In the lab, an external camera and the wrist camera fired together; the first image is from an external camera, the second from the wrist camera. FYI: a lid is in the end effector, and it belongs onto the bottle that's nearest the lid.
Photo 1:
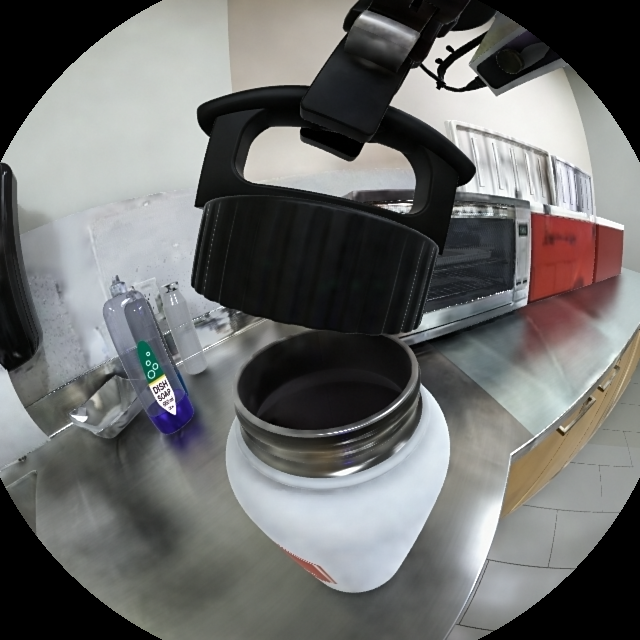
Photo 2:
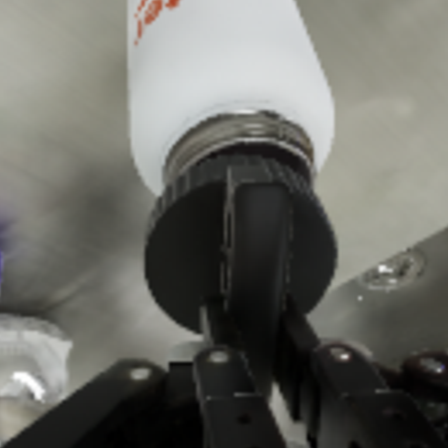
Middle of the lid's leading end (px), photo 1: [307, 293]
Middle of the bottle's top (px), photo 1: [322, 363]
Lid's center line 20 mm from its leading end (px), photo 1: [320, 228]
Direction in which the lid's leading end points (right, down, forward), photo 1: [-0.20, 0.94, 0.27]
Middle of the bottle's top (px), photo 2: [242, 197]
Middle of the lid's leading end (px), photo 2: [234, 239]
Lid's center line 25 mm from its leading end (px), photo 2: [240, 273]
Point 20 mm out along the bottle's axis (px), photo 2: [249, 233]
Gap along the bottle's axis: 21.6 mm
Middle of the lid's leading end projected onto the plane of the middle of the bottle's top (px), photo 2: [227, 199]
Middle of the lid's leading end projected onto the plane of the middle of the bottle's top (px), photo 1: [317, 355]
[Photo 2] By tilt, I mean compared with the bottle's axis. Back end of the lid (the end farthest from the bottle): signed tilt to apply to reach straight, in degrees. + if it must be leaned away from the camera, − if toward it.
21°
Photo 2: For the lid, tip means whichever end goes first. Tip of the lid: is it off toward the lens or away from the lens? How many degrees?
Away from the lens, 21°
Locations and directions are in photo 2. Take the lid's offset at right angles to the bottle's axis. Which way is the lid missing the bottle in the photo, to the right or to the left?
It's missing it to the left.
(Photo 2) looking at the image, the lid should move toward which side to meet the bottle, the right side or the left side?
the right side
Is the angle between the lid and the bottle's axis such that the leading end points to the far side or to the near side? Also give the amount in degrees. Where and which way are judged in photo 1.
Near side, 4°
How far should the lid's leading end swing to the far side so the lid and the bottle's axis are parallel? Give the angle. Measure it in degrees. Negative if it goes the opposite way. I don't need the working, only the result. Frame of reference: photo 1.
+4
